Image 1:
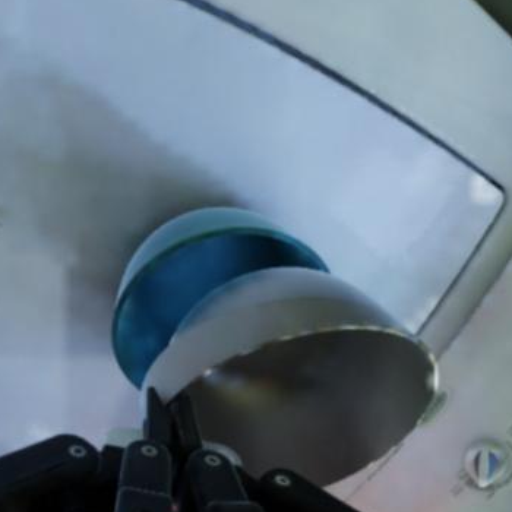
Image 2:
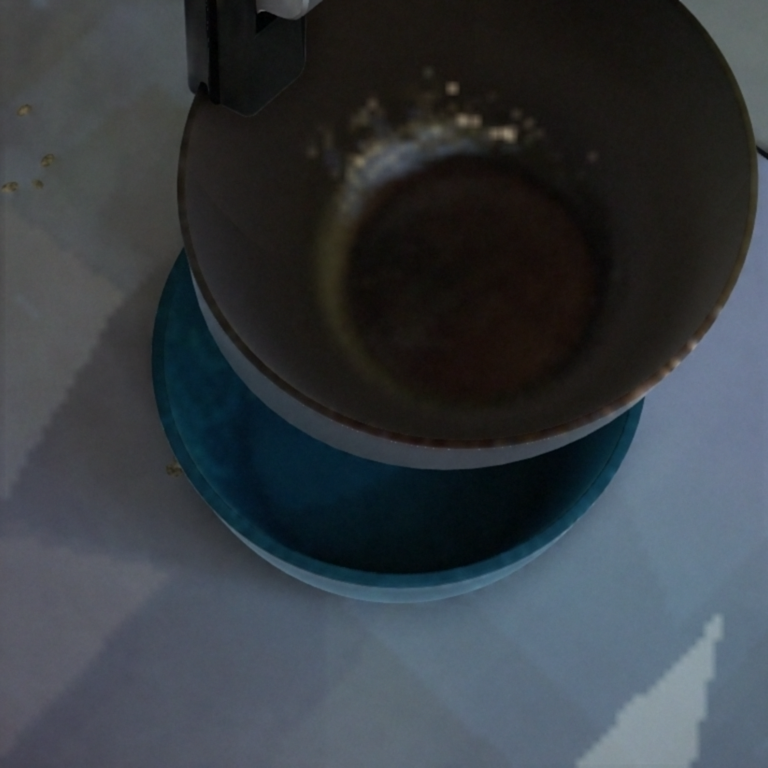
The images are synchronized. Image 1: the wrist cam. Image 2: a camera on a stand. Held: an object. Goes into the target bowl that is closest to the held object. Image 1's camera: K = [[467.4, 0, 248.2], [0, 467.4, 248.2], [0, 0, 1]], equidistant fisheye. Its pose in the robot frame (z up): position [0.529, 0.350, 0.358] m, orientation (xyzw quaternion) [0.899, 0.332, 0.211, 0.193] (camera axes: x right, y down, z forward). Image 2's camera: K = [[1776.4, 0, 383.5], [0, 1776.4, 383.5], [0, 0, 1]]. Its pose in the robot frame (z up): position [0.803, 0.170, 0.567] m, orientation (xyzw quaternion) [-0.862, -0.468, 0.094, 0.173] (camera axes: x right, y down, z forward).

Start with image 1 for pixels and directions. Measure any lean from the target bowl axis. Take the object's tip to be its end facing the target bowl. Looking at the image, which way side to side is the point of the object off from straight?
Right

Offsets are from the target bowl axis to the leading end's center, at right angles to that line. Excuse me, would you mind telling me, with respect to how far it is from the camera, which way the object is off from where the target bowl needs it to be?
Too near the camera

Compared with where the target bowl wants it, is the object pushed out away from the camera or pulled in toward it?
Pulled in

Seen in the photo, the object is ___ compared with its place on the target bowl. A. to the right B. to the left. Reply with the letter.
A

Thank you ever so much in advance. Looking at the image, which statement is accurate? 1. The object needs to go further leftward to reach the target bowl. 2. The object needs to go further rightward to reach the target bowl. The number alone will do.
1

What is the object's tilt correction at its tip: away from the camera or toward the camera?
The tip needs 4° away from the camera.
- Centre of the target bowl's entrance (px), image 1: [229, 333]
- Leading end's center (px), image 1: [264, 327]
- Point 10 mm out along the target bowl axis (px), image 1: [234, 345]
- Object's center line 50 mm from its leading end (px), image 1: [293, 413]
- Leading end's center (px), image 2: [468, 283]
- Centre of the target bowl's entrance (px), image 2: [399, 346]
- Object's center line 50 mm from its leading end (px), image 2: [465, 191]
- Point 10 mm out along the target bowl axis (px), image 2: [400, 329]
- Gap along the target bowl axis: 15.0 mm
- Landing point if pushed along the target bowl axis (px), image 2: [466, 310]
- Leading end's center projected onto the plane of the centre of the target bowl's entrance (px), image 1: [255, 309]

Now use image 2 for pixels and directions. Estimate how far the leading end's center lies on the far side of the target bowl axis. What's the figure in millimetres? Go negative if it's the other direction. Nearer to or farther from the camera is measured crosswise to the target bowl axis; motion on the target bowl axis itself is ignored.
10.5

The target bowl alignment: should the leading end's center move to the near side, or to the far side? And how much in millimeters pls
Near side, 10.5 mm

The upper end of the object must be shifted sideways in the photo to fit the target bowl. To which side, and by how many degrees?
Right, 3°

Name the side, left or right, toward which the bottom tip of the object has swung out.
right

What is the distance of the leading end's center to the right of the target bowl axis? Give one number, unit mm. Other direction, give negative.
15.2

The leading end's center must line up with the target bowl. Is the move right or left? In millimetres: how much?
Left, 15.2 mm
